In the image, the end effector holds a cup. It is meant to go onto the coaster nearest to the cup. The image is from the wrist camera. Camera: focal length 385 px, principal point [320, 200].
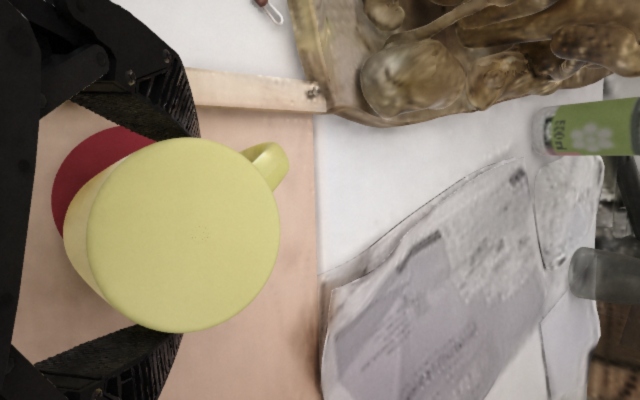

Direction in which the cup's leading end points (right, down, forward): [-0.62, 0.03, 0.79]
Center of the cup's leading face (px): [141, 229]
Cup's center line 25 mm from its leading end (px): [152, 230]
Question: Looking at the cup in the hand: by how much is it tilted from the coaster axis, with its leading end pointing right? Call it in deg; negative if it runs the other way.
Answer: -2.4
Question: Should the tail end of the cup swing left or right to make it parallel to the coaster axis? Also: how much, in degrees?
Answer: 2.4° left
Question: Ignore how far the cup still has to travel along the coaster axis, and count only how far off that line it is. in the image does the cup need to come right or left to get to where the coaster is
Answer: right
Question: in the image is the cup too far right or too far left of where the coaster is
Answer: too far left
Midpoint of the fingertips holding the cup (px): [195, 232]
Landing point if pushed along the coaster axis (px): [138, 227]
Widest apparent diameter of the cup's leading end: 142 px
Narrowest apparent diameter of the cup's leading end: 130 px
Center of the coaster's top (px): [142, 200]
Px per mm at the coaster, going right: 1.8
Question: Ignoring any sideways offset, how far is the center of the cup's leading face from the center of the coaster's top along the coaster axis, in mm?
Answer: Hard to tell from nearly end-on: about 0 to 17 mm. A look from the side would help.
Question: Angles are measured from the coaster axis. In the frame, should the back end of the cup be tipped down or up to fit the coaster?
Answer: down
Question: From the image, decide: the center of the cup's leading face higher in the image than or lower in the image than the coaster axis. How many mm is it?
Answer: 16.6 mm lower
